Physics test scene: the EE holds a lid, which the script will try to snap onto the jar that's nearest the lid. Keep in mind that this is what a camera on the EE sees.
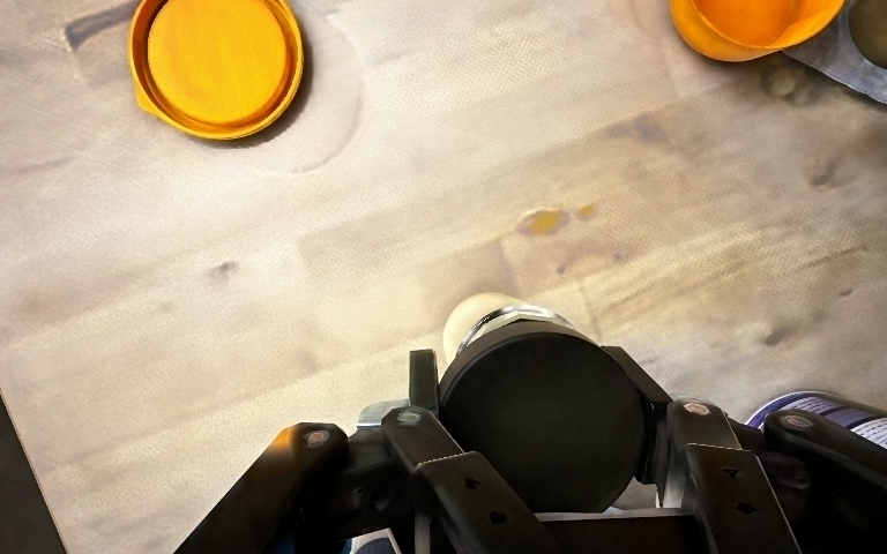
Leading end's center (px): (530, 417)
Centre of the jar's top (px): (529, 381)
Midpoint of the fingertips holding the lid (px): (511, 375)
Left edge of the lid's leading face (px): (431, 419)
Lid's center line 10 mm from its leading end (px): (539, 433)
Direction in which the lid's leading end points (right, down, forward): [-0.05, -0.13, 0.99]
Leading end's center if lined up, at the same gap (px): (556, 415)
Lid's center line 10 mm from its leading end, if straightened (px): (538, 429)
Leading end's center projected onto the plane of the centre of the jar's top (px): (508, 383)

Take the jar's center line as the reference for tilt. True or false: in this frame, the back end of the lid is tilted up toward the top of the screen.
False

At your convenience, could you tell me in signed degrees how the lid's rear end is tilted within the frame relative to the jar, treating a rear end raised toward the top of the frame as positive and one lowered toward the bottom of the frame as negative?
-5°
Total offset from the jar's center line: 6.7 mm
